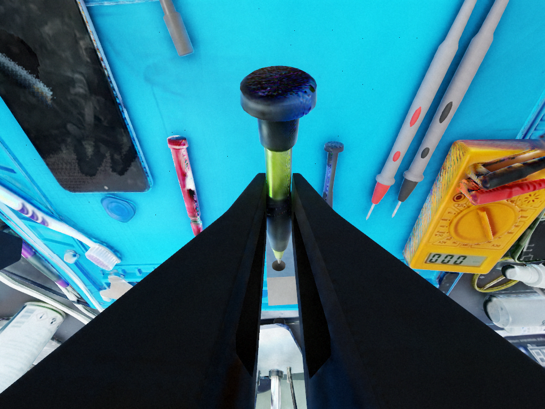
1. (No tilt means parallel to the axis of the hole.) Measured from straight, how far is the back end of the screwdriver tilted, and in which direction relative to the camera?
20°, toward the camera

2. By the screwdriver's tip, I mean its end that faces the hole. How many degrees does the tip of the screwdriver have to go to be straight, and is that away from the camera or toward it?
20°, toward the camera
